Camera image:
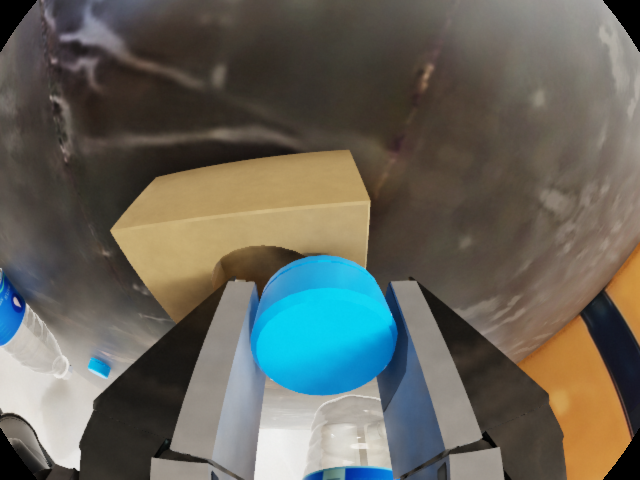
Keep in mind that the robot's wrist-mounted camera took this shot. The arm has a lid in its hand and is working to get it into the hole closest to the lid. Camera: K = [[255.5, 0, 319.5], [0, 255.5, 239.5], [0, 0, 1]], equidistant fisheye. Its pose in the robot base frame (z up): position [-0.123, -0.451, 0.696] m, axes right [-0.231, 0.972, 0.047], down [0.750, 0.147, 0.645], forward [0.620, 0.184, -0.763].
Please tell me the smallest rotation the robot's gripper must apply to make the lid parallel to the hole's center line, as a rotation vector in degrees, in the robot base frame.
[-5, 20, 0]

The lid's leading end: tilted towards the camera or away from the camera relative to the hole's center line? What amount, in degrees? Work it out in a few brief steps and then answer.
If it were straight, the lid would be seen about 56° from end-on
It's seen about 35° from end-on
Its rear end leans 56 - 35 = 21° towards the camera, so its leading end points away from the camera
Final answer: Away, 21 deg

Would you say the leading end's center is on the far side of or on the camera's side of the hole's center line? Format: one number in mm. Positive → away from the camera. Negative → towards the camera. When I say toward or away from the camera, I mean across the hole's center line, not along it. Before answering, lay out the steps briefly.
Leading end at (321, 311), hole at (269, 290)
Gap along the axis ≈ 7.2 mm
Pushed straight in, it lands at (320, 288)
Its miss has a component of 3.7 px towards the camera
Scale that way ≈ 2.38 px/mm
Offset = 3.7 / 2.38 = 1.6 mm
Final answer: -1.6

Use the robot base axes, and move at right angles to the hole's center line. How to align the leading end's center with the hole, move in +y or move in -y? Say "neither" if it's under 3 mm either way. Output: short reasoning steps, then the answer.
Move right ≈ -13.3 mm, along [-0.14, 0.99, 0.00]
Move away from the camera ≈ 1.5 mm, along [0.99, 0.14, 0.00]
y: -13.3 × 0.99 + 1.5 × 0.14 = -13.0 mm
Final answer: -y

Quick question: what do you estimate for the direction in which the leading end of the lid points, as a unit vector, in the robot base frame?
[0.34, 0.08, -0.94]

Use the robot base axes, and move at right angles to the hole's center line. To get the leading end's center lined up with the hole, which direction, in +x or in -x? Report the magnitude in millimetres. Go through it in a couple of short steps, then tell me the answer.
Move right ≈ -13.3 mm, along [-0.14, 0.99, 0.00]
Move away from the camera ≈ 1.5 mm, along [0.99, 0.14, 0.00]
x: -13.3 × -0.14 + 1.5 × 0.99 = 3.3 mm
Final answer: +x, 3.3 mm
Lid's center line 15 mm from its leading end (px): (325, 354)
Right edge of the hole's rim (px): (329, 291)
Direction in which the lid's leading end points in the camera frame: [-0.04, -0.33, 0.94]
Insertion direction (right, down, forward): [-0.05, -0.64, 0.76]
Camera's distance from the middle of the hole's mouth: 6.8 cm
